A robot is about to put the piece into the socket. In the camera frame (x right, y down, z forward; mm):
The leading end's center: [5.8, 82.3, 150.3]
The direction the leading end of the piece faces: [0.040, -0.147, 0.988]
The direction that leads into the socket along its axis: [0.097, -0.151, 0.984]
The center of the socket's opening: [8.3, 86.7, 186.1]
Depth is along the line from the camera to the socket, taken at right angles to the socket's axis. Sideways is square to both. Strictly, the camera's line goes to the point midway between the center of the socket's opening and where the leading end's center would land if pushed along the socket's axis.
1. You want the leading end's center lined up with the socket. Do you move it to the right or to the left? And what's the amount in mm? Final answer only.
left, 0.1 mm
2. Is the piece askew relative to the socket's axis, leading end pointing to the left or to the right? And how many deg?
left, 3 degrees
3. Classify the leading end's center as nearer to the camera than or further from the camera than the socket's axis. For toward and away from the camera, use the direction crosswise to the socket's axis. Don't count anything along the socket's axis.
nearer
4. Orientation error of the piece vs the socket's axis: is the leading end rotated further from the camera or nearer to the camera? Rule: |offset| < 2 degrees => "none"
none
